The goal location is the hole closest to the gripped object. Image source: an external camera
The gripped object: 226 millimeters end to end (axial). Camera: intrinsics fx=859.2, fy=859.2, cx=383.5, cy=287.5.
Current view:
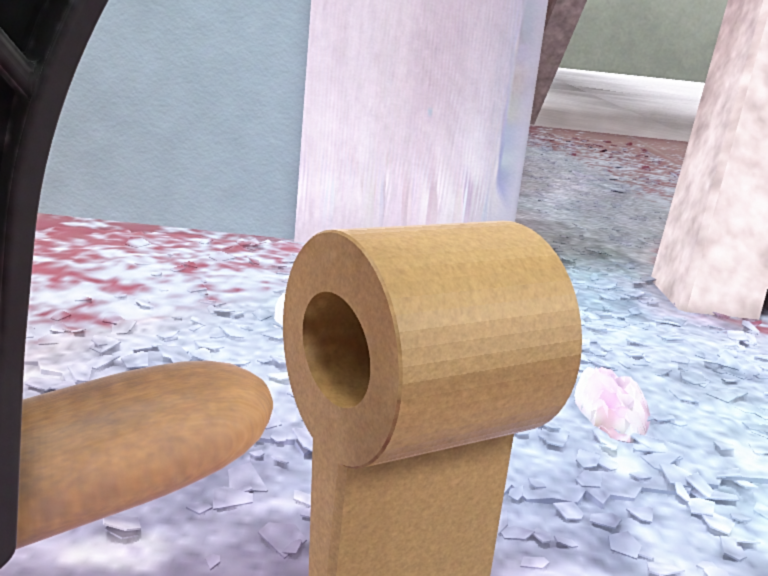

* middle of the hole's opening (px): [334, 349]
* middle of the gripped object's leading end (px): [267, 393]
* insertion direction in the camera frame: [0.84, -0.08, 0.53]
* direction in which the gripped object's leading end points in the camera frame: [0.84, -0.23, 0.48]
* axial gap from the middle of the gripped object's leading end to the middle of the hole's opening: 20.5 mm
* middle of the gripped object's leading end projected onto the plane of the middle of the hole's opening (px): [352, 379]

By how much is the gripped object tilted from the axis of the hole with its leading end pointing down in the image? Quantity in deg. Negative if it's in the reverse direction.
-8.1

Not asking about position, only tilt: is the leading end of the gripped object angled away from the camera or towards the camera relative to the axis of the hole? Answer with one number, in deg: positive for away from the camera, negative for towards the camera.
-3.5

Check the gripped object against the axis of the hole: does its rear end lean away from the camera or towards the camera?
away

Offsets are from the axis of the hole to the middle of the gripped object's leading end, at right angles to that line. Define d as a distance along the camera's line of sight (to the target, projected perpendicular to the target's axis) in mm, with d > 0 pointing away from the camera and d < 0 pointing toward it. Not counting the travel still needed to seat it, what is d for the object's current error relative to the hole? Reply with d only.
-6.5

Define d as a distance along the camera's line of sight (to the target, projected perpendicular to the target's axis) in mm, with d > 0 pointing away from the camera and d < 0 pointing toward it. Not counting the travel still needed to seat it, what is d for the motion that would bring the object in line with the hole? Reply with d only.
6.5
